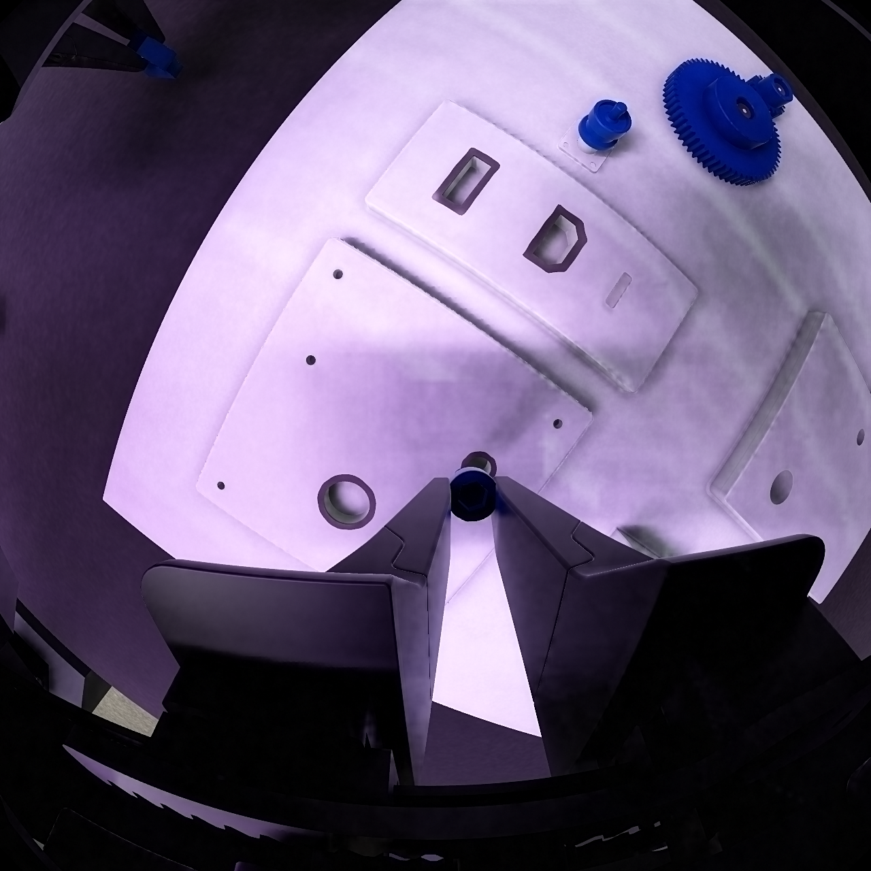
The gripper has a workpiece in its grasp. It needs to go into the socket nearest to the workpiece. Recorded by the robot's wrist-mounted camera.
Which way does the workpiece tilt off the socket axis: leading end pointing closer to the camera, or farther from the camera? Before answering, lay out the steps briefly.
If it were straight, the workpiece would be seen about 21° from end-on
It's seen about 9° from end-on
Its rear end leans 21 - 9 = 12° closer to the camera, so its leading end points farther from the camera
=> Farther
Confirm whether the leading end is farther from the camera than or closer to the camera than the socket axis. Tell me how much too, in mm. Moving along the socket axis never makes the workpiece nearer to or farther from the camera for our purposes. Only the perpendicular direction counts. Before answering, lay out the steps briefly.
Leading end at (464, 480), socket at (478, 469)
Gap along the axis ≈ 15.3 mm
Pushed straight in, it lands at (461, 465)
Its miss has a component of 8.7 px closer to the camera
Scale that way ≈ 2.71 px/mm
Offset = 8.7 / 2.71 = 3.2 mm
=> 3.2 mm closer
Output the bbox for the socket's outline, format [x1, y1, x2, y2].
[466, 457, 491, 481]
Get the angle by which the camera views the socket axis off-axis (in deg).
20
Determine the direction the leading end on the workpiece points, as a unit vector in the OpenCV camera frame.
[0.00, -0.03, 1.00]
